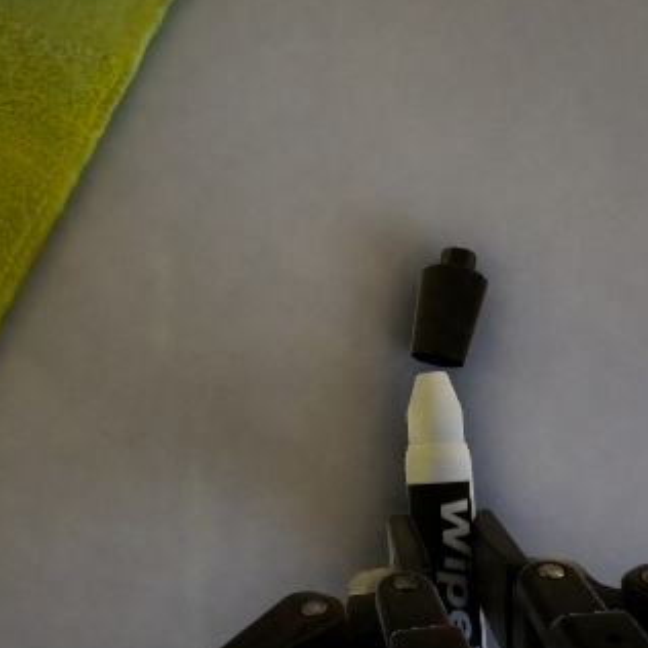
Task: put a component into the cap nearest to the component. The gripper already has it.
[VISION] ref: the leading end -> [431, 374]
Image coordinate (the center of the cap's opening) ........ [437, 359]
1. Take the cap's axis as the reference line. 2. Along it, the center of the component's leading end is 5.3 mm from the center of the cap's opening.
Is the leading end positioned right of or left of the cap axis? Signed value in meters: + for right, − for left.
-0.0007

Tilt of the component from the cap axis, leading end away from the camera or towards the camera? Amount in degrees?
towards, 2°

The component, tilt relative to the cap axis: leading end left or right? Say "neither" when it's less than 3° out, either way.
left

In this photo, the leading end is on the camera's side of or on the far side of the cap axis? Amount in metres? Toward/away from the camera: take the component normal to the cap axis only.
Can't tell exactly from this view: somewhere between 0.0110 m to the camera's side and 0.0000 m. A closer look or another angle would help.

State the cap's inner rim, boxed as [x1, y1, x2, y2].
[411, 351, 464, 366]

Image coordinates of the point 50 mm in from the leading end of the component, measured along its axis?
[444, 564]

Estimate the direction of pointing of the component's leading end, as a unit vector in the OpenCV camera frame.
[-0.06, -1.00, 0.07]

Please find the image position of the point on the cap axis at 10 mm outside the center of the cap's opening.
[430, 394]

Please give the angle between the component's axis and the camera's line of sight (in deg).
81°

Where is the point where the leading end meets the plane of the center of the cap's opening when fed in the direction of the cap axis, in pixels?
[435, 355]

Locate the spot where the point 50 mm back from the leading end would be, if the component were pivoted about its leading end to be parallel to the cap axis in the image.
[392, 561]
